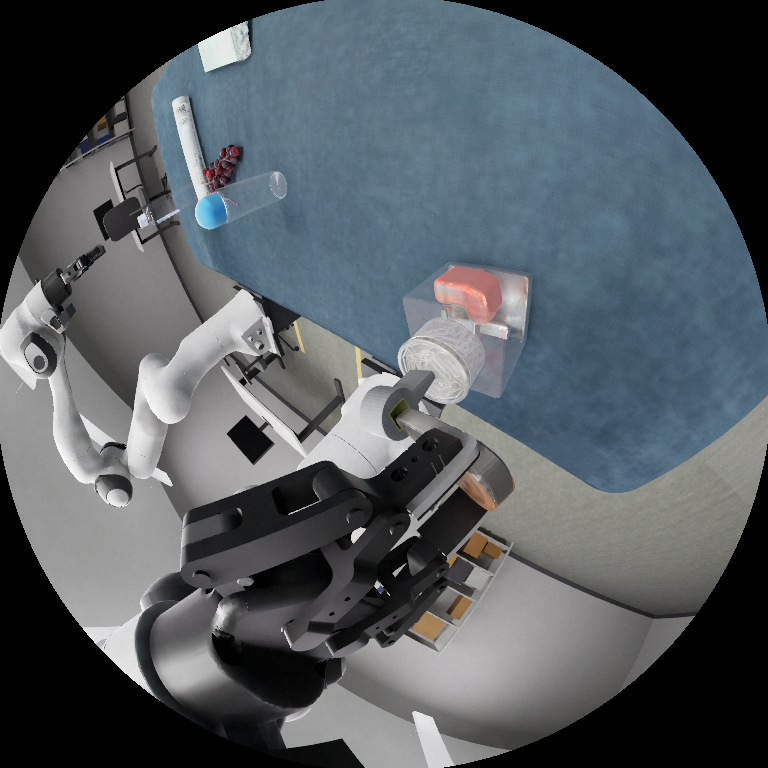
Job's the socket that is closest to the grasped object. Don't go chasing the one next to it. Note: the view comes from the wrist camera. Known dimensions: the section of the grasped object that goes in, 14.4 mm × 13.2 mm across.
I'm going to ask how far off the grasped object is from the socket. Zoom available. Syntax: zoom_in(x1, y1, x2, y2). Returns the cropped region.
zoom_in(360, 360, 460, 460)
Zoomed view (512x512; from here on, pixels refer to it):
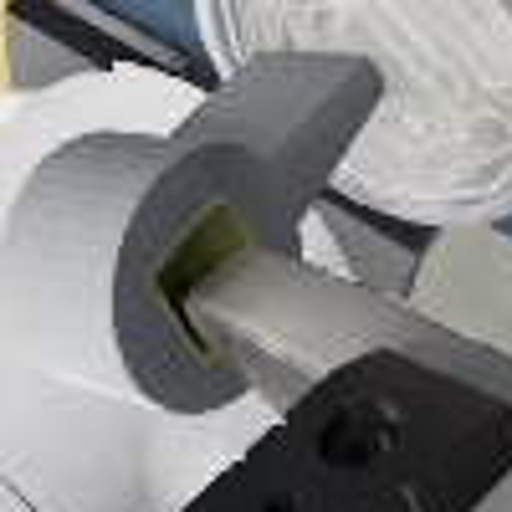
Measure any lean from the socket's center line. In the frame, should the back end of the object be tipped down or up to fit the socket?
up
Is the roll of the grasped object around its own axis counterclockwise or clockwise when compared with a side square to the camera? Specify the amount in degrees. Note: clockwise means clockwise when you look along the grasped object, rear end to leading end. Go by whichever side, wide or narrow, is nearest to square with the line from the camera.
Clockwise, 18°
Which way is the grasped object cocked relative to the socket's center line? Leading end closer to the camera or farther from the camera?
Farther
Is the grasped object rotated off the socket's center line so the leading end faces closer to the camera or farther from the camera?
Farther
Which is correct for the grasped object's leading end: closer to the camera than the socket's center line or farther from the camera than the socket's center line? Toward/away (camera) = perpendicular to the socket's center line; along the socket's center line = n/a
Closer
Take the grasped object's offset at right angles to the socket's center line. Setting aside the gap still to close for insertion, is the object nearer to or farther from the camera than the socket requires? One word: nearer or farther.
nearer
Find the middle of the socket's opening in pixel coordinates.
(213, 281)
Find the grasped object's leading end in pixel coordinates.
(221, 280)
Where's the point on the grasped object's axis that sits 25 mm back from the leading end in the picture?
(330, 366)
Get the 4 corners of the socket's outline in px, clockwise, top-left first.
(221, 194), (270, 284), (206, 366), (151, 277)
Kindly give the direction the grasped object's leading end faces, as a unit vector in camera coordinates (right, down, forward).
[-0.43, -0.29, 0.86]
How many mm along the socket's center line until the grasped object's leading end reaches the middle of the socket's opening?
3.4 mm
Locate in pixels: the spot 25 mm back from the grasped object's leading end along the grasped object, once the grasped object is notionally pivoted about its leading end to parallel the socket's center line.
(380, 313)
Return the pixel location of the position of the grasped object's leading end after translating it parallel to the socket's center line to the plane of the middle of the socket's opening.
(201, 276)
